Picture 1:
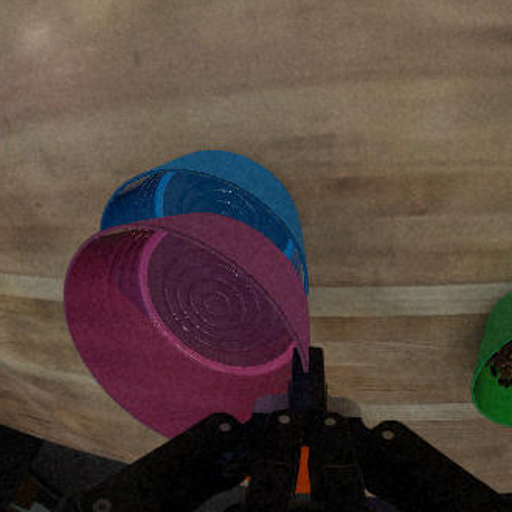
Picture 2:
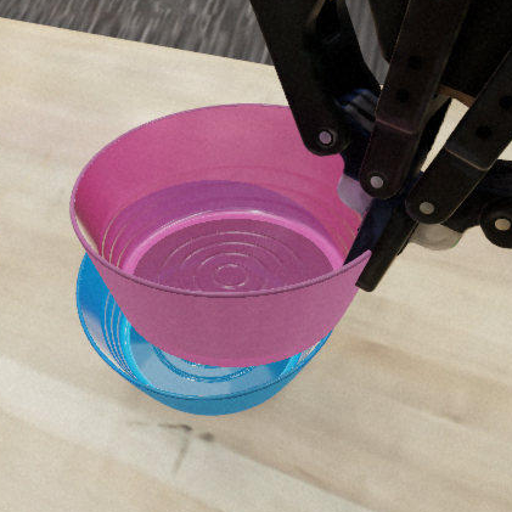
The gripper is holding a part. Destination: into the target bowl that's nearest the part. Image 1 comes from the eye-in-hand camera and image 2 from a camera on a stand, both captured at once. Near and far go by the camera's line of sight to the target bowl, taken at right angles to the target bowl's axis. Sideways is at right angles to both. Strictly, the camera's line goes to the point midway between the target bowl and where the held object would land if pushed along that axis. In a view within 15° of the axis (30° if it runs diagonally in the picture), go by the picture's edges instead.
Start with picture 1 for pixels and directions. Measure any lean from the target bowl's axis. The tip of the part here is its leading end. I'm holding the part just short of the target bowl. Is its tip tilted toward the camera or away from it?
Away from the camera.
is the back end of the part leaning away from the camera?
no
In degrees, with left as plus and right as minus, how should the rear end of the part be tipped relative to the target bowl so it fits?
-10.0°
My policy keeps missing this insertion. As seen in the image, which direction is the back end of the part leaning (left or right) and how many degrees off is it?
Left, 10.0 degrees
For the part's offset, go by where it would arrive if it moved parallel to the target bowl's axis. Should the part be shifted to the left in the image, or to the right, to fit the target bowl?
It should be shifted to the left.
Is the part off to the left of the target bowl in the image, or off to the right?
It's off to the right.
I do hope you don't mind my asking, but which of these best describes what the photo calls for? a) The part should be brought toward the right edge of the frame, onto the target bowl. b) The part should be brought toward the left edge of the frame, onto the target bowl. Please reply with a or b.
b
